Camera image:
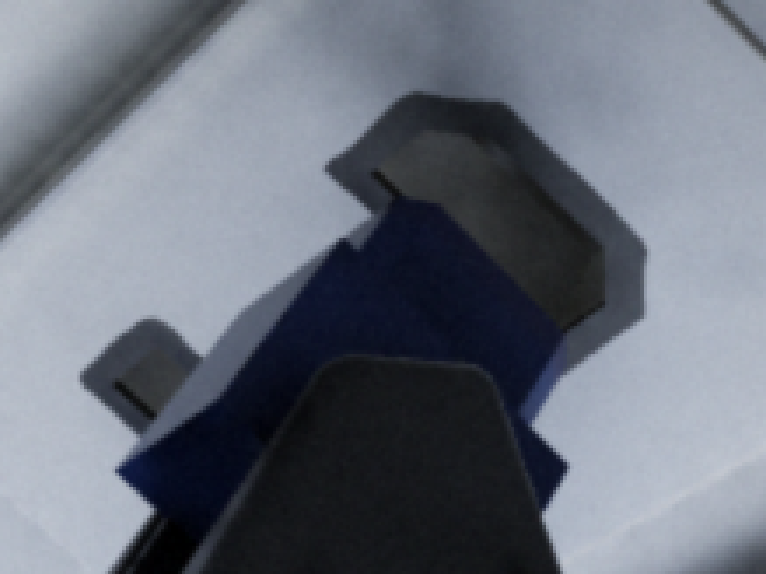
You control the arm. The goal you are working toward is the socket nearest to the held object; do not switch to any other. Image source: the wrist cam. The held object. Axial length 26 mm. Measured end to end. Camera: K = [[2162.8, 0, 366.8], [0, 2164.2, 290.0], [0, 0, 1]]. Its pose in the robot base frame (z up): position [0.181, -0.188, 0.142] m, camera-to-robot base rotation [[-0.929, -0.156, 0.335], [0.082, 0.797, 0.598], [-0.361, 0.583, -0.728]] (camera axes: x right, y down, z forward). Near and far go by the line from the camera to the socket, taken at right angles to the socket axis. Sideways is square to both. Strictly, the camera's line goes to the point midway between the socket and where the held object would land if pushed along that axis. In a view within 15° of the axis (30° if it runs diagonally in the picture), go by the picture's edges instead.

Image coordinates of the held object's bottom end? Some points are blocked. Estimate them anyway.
(466, 292)
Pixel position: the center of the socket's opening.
(500, 227)
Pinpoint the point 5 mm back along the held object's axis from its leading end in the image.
(436, 337)
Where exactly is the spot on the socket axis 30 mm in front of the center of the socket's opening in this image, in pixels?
(346, 500)
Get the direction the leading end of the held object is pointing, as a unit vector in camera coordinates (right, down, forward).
[0.43, -0.59, 0.68]
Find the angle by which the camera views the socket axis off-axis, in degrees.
40.1 degrees
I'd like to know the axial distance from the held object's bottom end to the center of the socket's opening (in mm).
9.6 mm
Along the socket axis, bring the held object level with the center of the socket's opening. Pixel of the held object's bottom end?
(510, 214)
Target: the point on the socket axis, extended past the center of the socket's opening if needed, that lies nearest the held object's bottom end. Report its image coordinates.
(456, 305)
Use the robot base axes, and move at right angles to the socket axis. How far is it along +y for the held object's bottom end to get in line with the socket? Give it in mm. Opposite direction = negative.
+1.3
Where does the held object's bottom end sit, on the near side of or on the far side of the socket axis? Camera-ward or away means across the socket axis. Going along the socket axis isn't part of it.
near side
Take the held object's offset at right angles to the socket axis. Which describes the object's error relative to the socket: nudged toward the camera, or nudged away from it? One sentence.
It's nudged toward the camera.
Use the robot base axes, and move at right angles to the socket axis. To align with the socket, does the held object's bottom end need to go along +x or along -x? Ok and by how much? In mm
+x, 0.8 mm
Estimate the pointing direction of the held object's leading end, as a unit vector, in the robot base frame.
[-0.08, -0.03, -1.00]
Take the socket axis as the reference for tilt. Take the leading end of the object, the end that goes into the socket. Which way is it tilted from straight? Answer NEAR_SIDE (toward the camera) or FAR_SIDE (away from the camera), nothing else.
NEAR_SIDE
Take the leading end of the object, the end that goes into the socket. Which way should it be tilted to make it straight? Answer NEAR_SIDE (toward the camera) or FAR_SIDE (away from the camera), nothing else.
FAR_SIDE
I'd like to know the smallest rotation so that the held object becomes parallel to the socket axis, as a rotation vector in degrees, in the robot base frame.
[2, -5, 0]
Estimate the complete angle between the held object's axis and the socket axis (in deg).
5.1 degrees
